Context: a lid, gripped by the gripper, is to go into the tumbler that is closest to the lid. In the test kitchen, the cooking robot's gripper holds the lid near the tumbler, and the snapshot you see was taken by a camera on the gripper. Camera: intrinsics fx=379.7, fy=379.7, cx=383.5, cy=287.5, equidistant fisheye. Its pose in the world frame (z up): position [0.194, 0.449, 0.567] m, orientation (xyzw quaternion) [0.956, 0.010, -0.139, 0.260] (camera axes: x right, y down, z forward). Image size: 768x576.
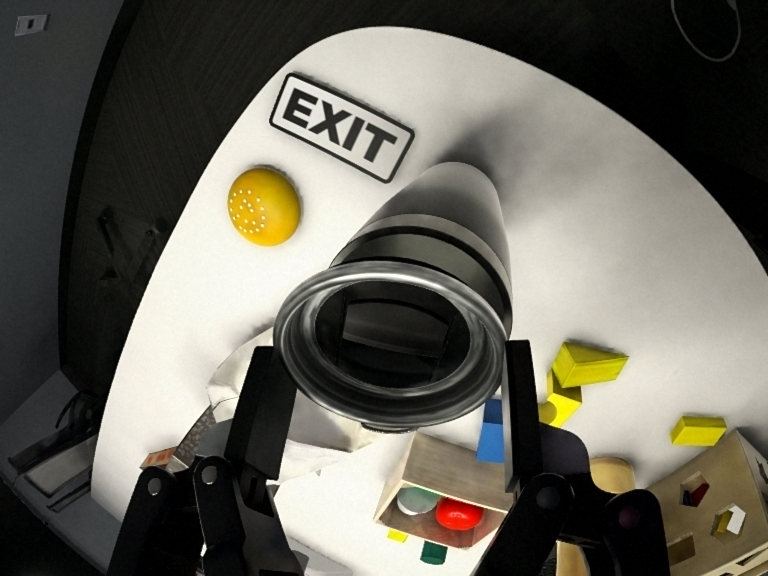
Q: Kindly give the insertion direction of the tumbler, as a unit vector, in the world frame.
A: [0.00, 0.00, -1.00]

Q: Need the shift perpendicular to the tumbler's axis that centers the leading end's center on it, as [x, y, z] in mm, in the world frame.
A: [2.8, -4.7, 0.0]

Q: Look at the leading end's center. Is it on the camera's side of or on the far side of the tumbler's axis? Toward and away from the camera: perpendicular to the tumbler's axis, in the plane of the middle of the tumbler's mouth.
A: Camera's side

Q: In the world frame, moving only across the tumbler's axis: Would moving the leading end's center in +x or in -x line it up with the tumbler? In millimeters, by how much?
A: +x, 2.8 mm

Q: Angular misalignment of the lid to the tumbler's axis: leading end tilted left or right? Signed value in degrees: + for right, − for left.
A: -10

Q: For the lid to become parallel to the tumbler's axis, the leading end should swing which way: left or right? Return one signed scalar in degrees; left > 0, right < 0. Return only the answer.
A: -10

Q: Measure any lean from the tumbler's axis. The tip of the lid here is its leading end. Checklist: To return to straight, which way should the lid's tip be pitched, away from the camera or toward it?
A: The tip should be pitched 6° away from the camera.

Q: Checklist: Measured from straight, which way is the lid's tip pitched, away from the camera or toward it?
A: The tip is pitched 6° toward the camera.

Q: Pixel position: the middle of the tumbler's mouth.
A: (412, 319)

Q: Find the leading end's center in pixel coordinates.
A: (391, 338)

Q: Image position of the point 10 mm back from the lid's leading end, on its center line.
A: (388, 362)

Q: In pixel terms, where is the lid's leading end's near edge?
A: (424, 258)

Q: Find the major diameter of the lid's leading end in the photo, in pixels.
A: 202 px

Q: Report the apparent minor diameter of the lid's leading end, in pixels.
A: 142 px

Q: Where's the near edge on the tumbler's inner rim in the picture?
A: (444, 241)

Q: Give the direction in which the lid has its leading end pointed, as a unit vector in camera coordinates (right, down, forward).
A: [0.12, -0.62, 0.77]

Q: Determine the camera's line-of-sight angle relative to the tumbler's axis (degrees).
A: 37°

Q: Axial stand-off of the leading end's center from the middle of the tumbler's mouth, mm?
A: 18.3 mm

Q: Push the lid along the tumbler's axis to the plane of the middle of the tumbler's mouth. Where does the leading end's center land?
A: (405, 307)

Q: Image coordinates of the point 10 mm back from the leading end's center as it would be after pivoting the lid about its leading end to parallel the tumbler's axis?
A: (383, 358)
